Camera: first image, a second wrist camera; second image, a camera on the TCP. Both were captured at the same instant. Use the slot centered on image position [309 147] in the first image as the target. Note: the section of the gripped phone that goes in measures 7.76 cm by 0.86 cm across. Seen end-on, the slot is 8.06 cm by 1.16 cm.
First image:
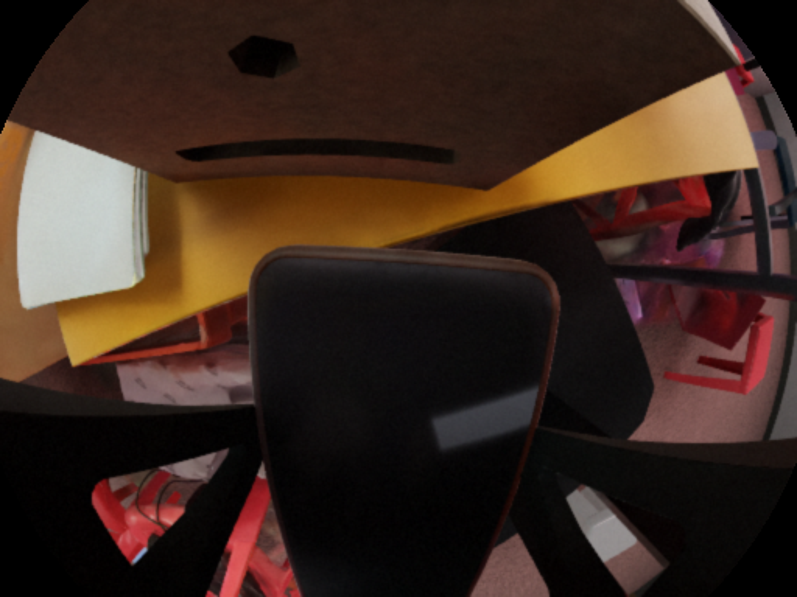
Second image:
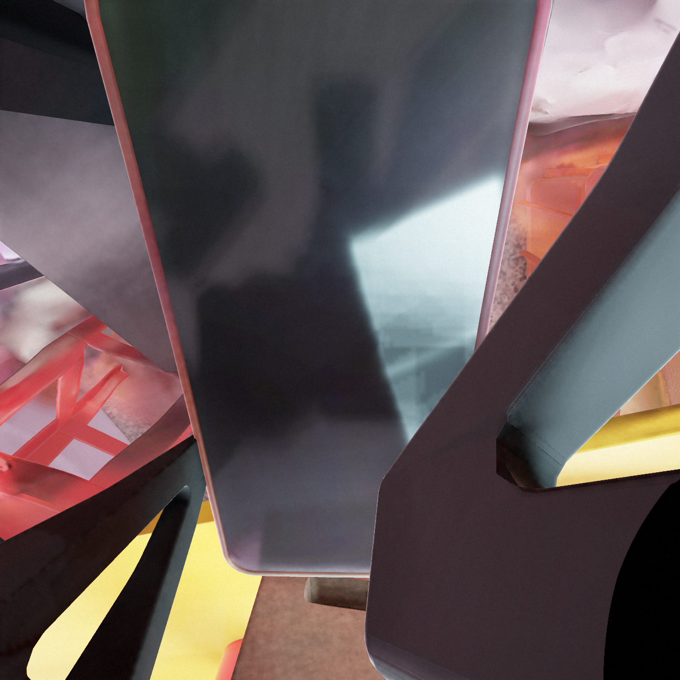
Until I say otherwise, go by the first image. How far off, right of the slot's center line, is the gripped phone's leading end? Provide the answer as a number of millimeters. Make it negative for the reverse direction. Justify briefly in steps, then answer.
Leading end at [410, 249], slot at [309, 147]
Gap along the axis ≈ 26.1 mm
Pushed straight in, it lands at [416, 143]
Its miss has a component of 107.4 px right
Scale that way ≈ 4.04 px/mm
Offset = 107.4 / 4.04 = 26.6 mm
Final answer: 26.6
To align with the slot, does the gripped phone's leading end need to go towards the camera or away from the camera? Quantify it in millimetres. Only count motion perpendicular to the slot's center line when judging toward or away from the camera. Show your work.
The first image: leading end at [410, 249], slot at [309, 147]
The second image: leading end at [332, 568], slot at [402, 599]
Let g be the gap along the axis, d the offset away from the first image's camera, and s the offset to the right in the first image
s ≈ 26.6 mm
In the first image it looks 19.8 mm out along the axis: 0.93 g + 0.36 d - 0.06 s = 19.8
In the second image it looks 3.1 mm out along the axis: 0.47 g + 0.88 d - 0.09 s = 3.1
Solving: g = 26.0 mm, d = -7.6 mm
Final answer: Away, 7.6 mm
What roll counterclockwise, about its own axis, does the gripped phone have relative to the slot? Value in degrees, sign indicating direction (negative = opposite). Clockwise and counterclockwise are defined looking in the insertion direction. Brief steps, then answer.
Across its leading end, its midline runs from [276, 243] to [540, 261]
Matched to the slot, that would run from [271, 242] to [533, 261]
So it's rolled about 6° counterclockwise
Final answer: 6
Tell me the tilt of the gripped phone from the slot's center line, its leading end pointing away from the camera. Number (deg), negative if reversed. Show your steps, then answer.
Leading end at [410, 249]
50 mm back along its center line: [396, 440]
If it were straight, that would be at [396, 442]
The difference has a component of 1.4 px away from the camera
At about 2.1 px/mm, that's 1.4 / 2.1 = 0.7 mm
Its back end leans asin(0.7 / 50) = 1° that way, so its leading end points towards the camera
Final answer: -1
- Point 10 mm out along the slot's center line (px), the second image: [403, 585]
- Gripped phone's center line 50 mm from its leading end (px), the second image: [330, 466]
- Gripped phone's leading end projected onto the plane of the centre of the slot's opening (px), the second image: [334, 608]
